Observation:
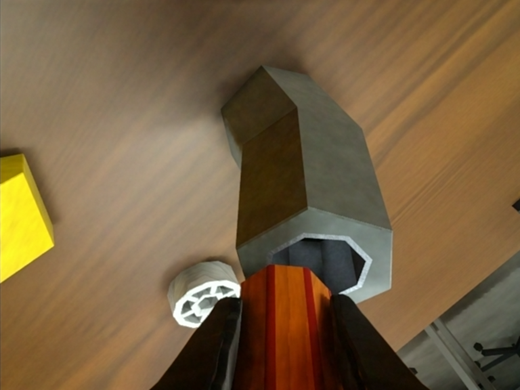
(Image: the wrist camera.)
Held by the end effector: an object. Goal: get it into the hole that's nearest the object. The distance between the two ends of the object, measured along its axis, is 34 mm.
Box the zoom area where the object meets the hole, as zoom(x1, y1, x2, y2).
zoom(160, 140, 410, 390)
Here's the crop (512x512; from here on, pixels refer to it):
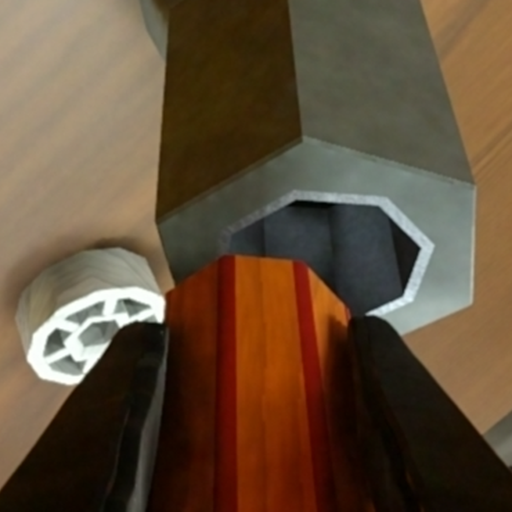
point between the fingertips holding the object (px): (254, 372)

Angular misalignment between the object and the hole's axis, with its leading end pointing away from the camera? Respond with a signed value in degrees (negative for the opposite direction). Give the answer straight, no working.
13

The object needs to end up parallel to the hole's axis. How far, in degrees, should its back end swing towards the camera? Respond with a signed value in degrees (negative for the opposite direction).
-13

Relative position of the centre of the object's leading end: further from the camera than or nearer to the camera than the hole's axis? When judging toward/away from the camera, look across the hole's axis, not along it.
further

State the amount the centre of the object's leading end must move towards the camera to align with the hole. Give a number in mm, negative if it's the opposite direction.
1.5
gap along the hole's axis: 7.4 mm
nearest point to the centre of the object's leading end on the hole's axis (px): (325, 317)
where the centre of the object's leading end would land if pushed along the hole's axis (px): (250, 278)
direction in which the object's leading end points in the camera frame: [0.02, -0.47, 0.88]
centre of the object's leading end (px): (252, 329)
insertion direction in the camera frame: [0.01, -0.65, 0.76]
